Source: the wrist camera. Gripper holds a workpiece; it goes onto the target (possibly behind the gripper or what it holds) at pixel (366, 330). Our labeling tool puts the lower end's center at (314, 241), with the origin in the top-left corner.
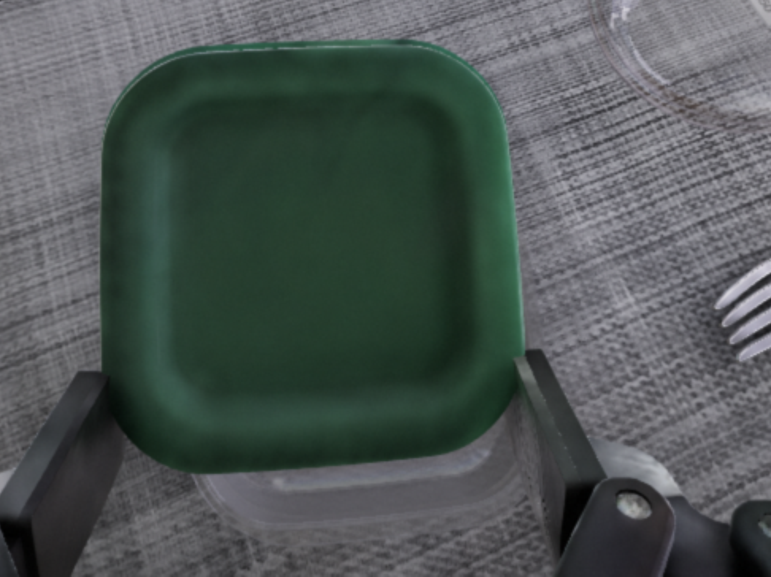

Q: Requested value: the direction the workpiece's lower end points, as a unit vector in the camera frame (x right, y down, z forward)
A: [-0.08, 0.13, 0.99]

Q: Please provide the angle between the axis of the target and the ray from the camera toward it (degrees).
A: 4°

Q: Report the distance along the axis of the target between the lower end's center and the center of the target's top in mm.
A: Unclear from nearly end-on: about 11 to 29 mm. A side view would settle it.

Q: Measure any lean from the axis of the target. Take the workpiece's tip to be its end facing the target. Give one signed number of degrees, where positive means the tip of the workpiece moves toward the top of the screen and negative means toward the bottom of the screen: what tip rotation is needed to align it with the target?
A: -14

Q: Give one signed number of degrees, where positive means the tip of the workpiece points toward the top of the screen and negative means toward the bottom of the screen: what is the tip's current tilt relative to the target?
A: 14

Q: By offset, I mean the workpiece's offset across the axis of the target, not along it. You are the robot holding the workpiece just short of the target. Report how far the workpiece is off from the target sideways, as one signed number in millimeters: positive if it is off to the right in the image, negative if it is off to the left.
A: -13 mm

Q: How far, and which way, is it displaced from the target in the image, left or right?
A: 13 mm left

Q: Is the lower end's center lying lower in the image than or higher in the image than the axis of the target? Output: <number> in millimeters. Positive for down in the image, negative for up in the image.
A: -17
